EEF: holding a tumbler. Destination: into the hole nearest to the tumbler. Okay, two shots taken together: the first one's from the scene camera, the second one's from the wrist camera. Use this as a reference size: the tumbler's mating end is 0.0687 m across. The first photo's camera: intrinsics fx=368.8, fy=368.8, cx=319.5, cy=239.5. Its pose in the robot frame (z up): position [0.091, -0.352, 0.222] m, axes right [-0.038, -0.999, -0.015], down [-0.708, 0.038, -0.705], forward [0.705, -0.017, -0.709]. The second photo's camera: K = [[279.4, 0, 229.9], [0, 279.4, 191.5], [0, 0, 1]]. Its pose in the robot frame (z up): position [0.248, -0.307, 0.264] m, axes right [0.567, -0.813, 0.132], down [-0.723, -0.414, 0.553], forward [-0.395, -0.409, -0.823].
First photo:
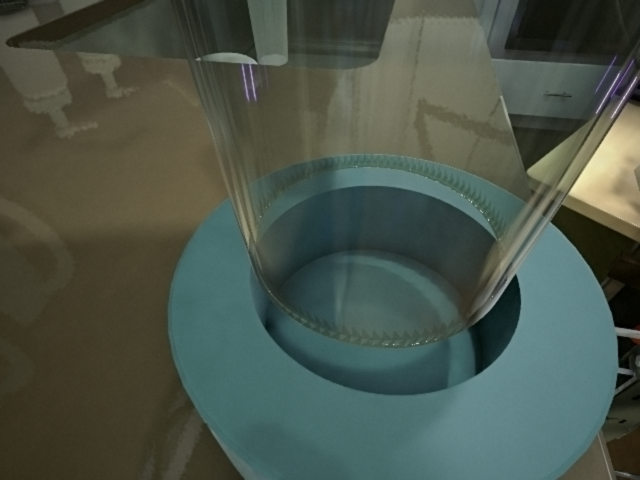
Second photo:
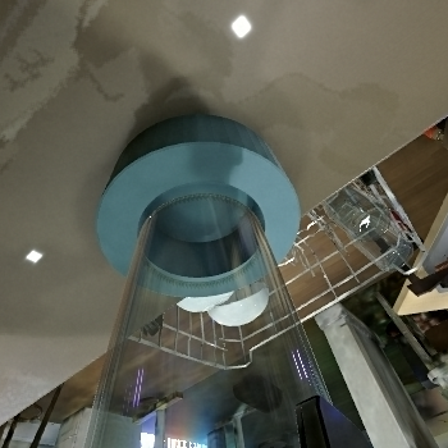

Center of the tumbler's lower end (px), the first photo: (374, 235)
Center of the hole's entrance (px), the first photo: (380, 264)
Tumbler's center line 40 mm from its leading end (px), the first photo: (392, 82)
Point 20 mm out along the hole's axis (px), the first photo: (389, 209)
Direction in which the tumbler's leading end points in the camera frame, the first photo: [0.02, 0.71, 0.71]
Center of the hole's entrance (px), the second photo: (203, 235)
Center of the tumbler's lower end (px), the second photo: (202, 243)
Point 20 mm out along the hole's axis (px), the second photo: (205, 262)
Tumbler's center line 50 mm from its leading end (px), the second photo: (208, 333)
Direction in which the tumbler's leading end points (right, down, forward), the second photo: [-0.13, -0.55, 0.83]
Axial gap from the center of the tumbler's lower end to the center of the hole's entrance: 9.3 mm
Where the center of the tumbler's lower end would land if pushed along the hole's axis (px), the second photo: (201, 231)
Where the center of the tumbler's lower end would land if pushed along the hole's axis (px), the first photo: (371, 259)
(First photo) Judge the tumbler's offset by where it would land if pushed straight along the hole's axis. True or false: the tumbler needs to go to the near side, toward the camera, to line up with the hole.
True
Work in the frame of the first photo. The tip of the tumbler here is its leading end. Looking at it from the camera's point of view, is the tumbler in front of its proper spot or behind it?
behind
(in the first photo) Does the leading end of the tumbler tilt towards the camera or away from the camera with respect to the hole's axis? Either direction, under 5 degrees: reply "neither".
neither
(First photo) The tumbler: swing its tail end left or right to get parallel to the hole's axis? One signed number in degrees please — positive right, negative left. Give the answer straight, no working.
0.3
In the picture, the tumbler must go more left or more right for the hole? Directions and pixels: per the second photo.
More right
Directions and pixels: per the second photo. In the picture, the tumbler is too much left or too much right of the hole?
Too much left
